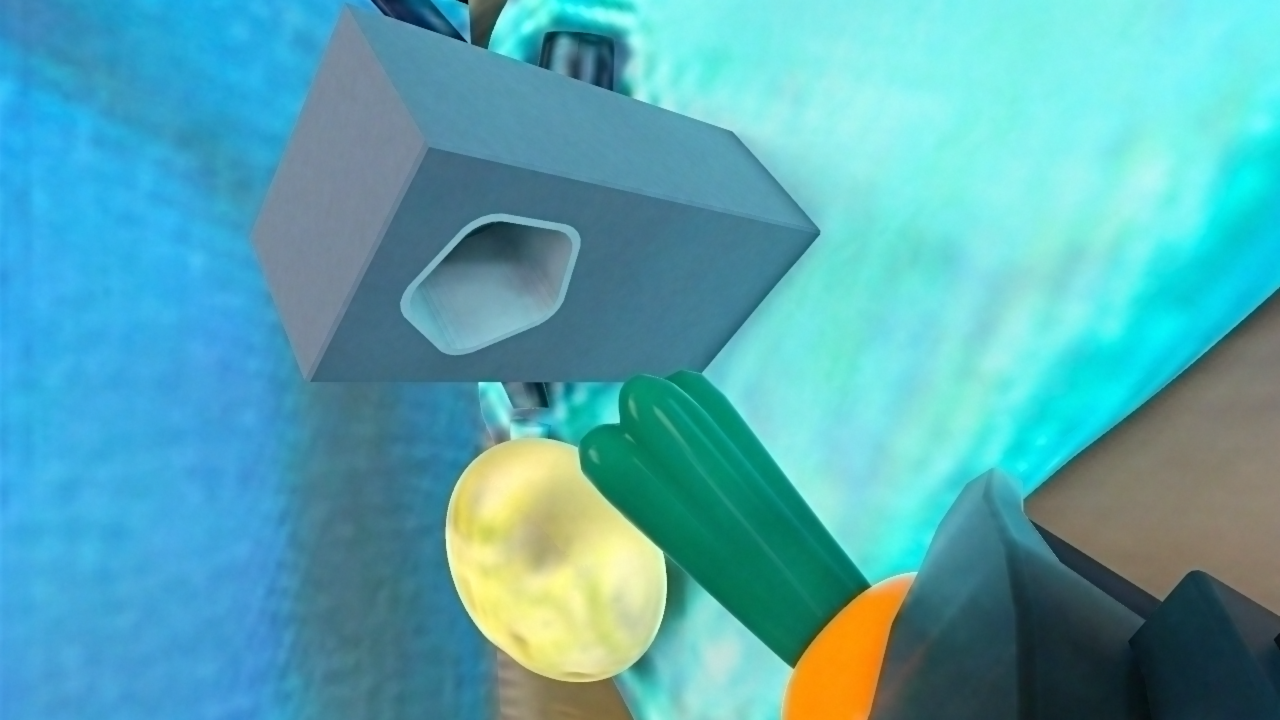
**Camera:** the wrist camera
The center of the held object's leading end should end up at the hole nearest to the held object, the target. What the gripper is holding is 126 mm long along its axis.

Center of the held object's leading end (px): (628, 414)
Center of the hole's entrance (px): (495, 286)
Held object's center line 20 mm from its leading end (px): (755, 542)
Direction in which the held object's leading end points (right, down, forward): [-0.63, -0.60, 0.49]
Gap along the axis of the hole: 24 mm
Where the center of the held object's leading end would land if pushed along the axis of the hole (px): (538, 268)
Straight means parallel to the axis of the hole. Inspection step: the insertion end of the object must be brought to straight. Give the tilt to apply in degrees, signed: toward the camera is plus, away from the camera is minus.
2°
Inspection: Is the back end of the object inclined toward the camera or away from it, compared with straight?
The back end is inclined 2° toward the camera.
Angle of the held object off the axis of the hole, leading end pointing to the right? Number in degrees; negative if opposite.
-12
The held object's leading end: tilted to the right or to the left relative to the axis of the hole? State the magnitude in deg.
Left, 12°
